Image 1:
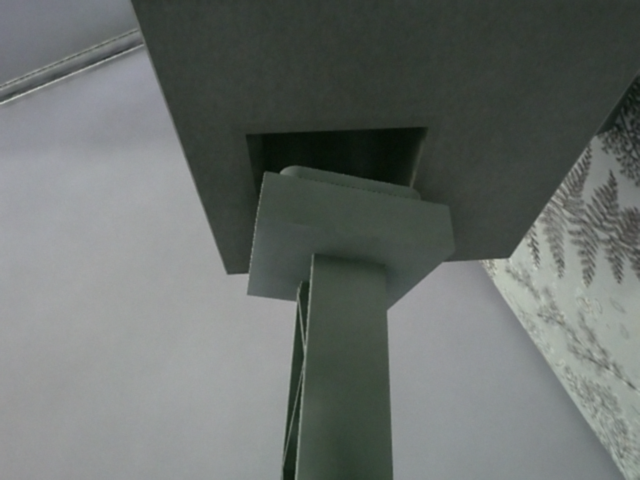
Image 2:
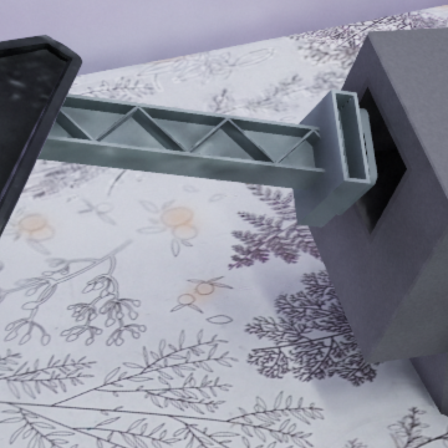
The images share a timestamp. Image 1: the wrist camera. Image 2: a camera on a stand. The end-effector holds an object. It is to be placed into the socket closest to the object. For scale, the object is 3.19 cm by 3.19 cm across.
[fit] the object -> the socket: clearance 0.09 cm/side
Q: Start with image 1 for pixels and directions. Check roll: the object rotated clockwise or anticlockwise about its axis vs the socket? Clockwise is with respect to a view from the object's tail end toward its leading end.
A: clockwise
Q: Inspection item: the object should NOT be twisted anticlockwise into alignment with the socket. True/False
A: False
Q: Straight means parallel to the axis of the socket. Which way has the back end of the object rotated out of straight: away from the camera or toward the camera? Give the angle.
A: Away from the camera, 7°
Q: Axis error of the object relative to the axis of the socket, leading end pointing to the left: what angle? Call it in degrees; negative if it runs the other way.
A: -8
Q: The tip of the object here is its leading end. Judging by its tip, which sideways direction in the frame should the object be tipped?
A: Left
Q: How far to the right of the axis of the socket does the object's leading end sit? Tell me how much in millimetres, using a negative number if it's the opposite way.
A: -0.1
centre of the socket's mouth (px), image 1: x=335, y=196
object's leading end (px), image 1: x=337, y=216
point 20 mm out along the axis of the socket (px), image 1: x=345, y=272
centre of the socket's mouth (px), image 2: x=368, y=161
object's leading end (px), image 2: x=352, y=162
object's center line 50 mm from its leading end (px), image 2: x=208, y=144
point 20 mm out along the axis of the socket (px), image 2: x=312, y=166
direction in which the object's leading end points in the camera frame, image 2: [0.91, 0.09, 0.39]
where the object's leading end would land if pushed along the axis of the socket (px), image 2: x=369, y=161
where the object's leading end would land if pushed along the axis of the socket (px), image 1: x=334, y=196
